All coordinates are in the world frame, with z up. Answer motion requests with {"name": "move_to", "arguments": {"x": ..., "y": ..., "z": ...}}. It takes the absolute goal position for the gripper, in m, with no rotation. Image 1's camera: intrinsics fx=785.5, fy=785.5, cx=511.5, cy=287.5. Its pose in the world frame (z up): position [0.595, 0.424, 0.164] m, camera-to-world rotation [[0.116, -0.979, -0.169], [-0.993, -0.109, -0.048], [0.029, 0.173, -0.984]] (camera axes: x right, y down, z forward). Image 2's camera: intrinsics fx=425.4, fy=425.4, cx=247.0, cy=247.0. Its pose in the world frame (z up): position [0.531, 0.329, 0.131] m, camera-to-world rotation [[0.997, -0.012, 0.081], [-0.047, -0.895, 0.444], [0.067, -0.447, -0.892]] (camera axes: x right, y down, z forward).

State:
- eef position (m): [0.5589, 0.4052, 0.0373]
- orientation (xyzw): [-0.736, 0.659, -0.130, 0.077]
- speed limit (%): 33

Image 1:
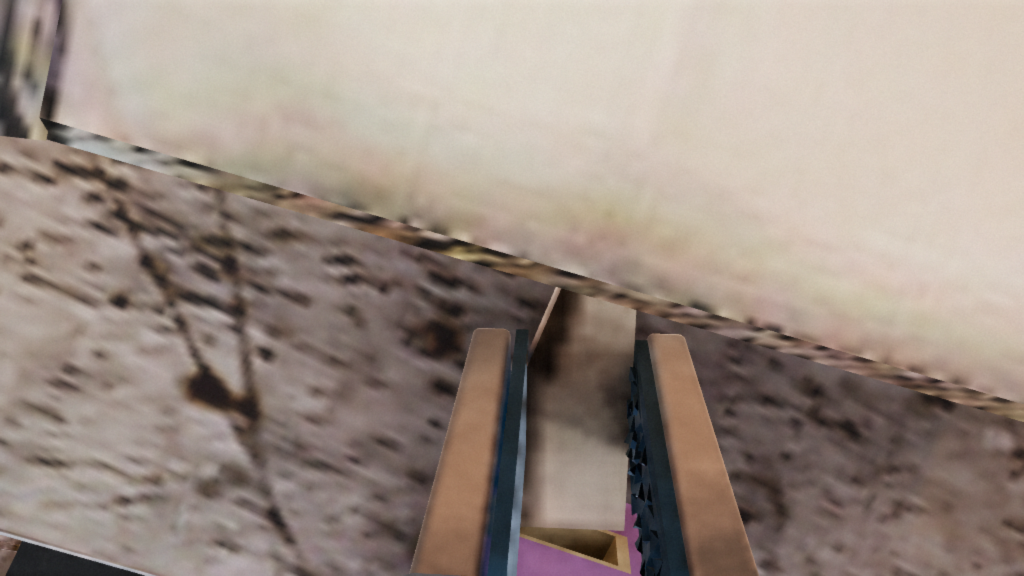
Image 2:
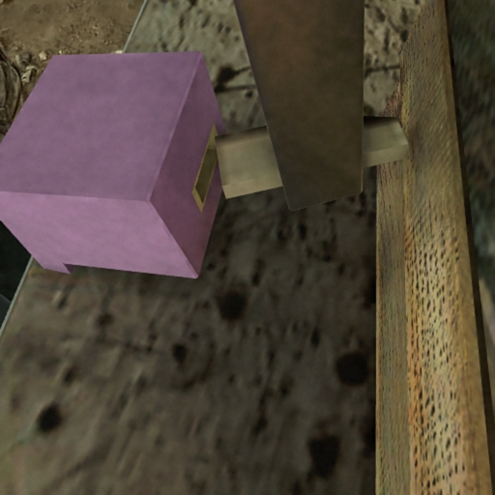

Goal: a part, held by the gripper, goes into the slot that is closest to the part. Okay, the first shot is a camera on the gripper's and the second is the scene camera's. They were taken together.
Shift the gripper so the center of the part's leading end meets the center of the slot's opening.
{"name": "move_to", "arguments": {"x": 0.5555, "y": 0.4058, "z": 0.0365}}
